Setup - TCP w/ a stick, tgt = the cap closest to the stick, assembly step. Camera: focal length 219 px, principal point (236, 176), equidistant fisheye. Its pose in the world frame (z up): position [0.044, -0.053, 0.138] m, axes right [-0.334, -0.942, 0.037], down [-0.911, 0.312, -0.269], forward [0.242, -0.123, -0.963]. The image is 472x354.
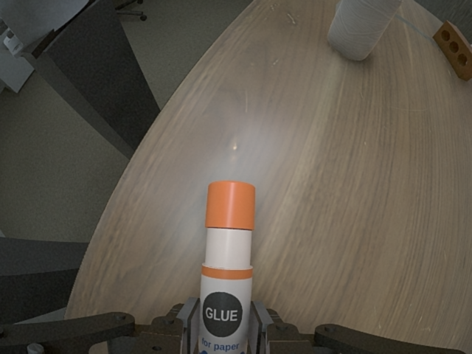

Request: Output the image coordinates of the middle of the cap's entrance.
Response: (229, 228)
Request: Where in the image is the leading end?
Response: (229, 229)
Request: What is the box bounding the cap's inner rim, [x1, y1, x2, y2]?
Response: [207, 227, 251, 230]
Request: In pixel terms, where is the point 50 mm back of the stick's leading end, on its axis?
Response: (224, 315)
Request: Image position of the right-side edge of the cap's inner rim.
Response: (252, 230)
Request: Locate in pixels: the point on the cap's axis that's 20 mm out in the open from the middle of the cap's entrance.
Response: (227, 263)
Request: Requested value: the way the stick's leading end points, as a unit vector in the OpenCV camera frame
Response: [0.06, -0.96, 0.27]
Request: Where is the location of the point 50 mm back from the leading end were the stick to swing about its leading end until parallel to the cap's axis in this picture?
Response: (225, 315)
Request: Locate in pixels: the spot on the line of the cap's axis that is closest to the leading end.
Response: (229, 229)
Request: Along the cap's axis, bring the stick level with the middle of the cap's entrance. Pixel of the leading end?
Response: (229, 228)
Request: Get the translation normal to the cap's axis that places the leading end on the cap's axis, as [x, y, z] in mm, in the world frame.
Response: [0.0, 0.0, -1.7]
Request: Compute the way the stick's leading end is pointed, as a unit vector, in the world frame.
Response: [0.92, -0.39, 0.00]
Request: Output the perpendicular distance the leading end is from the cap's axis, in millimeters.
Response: 1.7 mm
